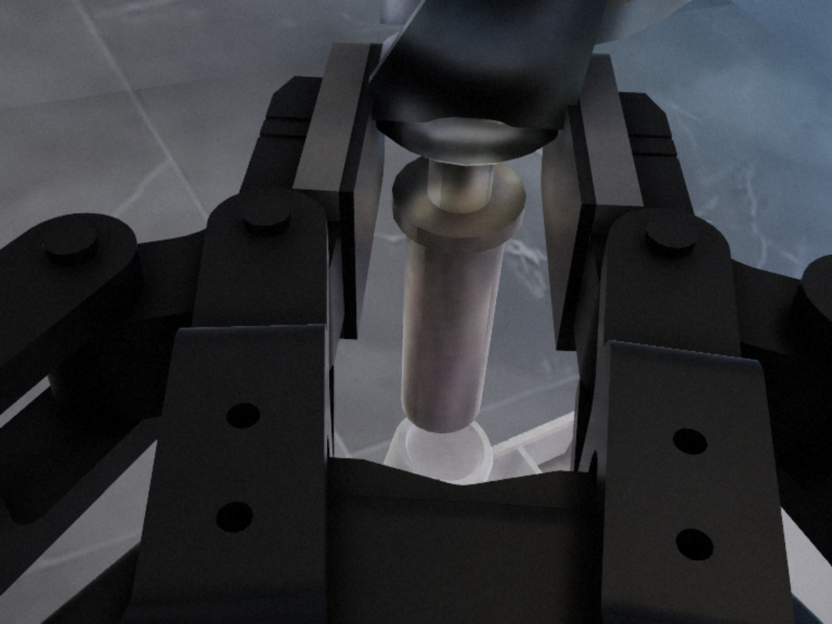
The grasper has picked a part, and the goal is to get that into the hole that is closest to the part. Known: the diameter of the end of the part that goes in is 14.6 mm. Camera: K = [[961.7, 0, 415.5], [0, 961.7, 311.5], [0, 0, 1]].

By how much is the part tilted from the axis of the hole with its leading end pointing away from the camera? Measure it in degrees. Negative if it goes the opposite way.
+5.6
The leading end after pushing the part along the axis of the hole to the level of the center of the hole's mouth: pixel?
(424, 447)
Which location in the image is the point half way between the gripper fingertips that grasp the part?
(465, 134)
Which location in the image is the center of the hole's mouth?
(445, 445)
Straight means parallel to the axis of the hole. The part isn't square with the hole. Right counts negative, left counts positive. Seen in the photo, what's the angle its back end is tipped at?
8.2°
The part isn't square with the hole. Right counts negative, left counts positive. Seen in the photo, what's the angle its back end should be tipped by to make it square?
-8.2°
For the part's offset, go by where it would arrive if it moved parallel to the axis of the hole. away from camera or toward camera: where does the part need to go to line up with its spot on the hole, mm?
away from camera, 2.3 mm
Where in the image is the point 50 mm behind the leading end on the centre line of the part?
(463, 209)
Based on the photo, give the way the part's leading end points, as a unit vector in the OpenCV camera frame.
[-0.05, 0.65, 0.76]
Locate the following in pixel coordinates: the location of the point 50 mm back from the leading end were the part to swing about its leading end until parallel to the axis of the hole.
(519, 205)
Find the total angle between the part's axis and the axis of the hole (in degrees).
9.9°
